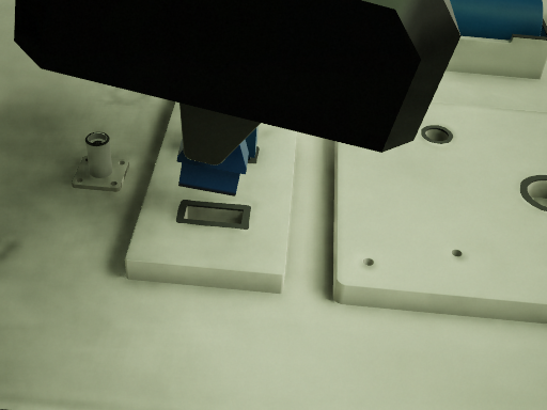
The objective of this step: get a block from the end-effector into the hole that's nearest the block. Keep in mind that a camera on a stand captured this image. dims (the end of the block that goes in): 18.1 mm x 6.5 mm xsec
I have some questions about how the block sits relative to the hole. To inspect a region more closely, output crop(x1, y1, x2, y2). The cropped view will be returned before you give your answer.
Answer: crop(130, 120, 270, 260)
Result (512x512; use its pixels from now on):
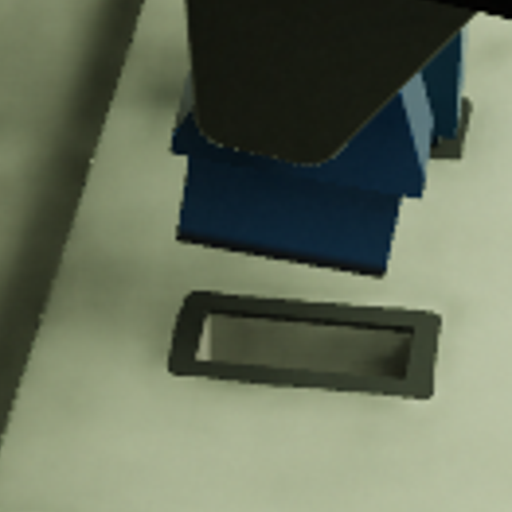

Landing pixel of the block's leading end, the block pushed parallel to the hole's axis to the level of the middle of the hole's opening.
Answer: (283, 362)

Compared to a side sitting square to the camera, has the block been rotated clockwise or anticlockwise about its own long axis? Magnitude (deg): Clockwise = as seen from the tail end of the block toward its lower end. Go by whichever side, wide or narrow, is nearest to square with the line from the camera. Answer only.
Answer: anticlockwise, 0.4°

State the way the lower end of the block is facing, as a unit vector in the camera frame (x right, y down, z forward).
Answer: [-0.20, 0.75, 0.63]

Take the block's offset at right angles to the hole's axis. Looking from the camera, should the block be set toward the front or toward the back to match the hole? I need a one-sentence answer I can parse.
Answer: It should be set toward the back.

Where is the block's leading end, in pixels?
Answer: (284, 237)

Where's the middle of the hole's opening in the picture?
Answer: (305, 343)

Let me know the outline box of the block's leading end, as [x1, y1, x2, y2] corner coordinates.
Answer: [175, 196, 390, 279]

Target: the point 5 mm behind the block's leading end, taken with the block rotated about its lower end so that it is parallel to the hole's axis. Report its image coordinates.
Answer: (284, 192)

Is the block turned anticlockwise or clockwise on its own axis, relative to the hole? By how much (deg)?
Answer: anticlockwise, 1.8°

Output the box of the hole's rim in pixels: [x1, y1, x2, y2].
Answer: [193, 307, 415, 380]

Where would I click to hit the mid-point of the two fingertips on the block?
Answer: (282, 111)

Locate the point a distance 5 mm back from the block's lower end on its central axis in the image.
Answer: (292, 192)

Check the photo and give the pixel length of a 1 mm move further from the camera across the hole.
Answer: 7.1

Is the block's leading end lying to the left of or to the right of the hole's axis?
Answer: left

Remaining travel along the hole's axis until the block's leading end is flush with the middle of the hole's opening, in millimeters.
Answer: 14.6 mm

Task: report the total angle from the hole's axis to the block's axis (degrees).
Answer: 7.9°
